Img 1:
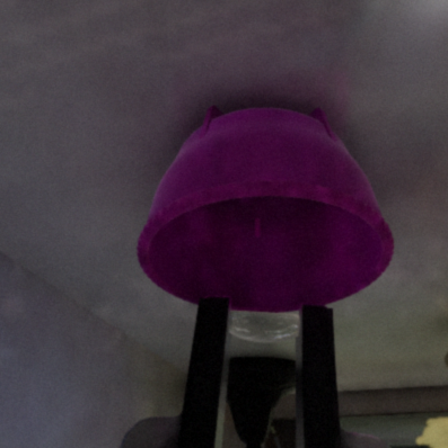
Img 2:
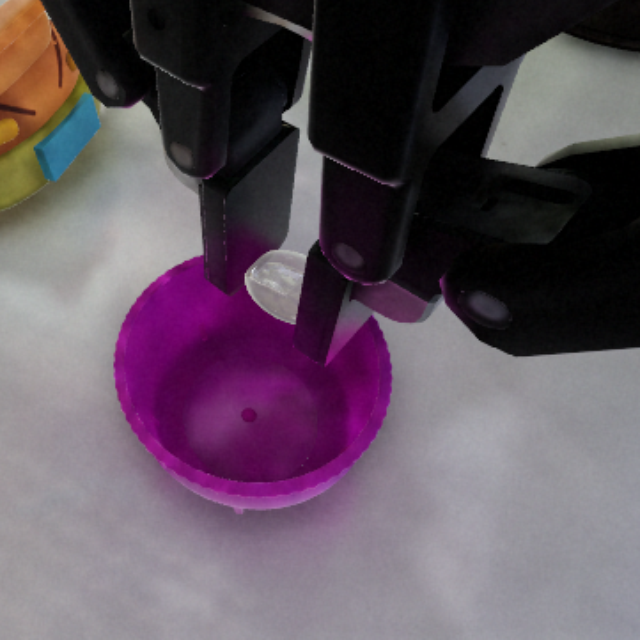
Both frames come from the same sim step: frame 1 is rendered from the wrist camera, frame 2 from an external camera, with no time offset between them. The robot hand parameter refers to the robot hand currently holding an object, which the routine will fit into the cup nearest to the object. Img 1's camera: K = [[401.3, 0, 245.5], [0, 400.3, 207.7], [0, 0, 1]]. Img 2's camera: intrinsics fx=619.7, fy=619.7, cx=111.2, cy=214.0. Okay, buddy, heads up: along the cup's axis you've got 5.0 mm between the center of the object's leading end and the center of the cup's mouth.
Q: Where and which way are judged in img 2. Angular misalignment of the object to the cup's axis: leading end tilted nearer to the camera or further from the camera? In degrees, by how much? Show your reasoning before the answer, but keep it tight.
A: Leading end at (289, 294)
10 mm back along its center line: (303, 260)
If it were straight, that would be at (290, 268)
The difference has a component of 9.7 px further from the camera
At about 3.83 px/mm, that's 9.7 / 3.83 = 2.5 mm
Its rear end leans asin(2.5 / 10) = 14° that way, so its leading end points nearer to the camera
Final answer: nearer, 14°
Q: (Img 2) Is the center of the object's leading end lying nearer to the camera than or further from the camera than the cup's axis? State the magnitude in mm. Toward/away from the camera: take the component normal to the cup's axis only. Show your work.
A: Img 2: leading end at (289, 294), cup at (245, 353)
Img 1: leading end at (263, 312), cup at (264, 267)
Let g be the gap along the axis, d the offset away from img 2's camera, and s the offset to the right in img 2
s ≈ 9.4 mm
In img 2 it looks 12.5 mm out along the axis: 0.48 g + 0.88 d - 0.06 s = 12.5
In img 1 it looks 11.6 mm out along the axis: 0.88 g + 0.38 d + 0.27 s = 11.6
Solving: g = 5.1 mm, d = 12.1 mm
Final answer: further, 12.1 mm
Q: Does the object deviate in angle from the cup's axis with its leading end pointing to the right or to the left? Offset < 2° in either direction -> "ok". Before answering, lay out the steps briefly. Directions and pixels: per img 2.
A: Leading end at (289, 294)
10 mm back along its center line: (303, 260)
If it were straight, that would be at (290, 268)
The difference has a component of 13.6 px to the right
At about 4.94 px/mm, that's 13.6 / 4.94 = 2.8 mm
Its rear end leans asin(2.8 / 10) = 16° that way, so its leading end points to the left
Final answer: left
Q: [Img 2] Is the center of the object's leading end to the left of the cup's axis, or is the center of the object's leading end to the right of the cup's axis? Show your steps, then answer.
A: Leading end at (289, 294), cup at (245, 353)
Gap along the axis ≈ 5.0 mm
Pushed straight in, it lands at (289, 307)
Its miss has a component of 43.6 px to the right
Scale that way ≈ 4.62 px/mm
Offset = 43.6 / 4.62 = 9.4 mm
Final answer: right
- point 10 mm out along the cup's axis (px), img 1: (265, 307)
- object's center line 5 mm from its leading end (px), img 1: (263, 332)
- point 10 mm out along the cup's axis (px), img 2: (244, 329)
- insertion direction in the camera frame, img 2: [0.19, 0.65, 0.73]
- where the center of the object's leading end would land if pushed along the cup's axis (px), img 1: (263, 294)
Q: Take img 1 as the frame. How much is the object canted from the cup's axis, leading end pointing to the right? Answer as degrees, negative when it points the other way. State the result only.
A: +4
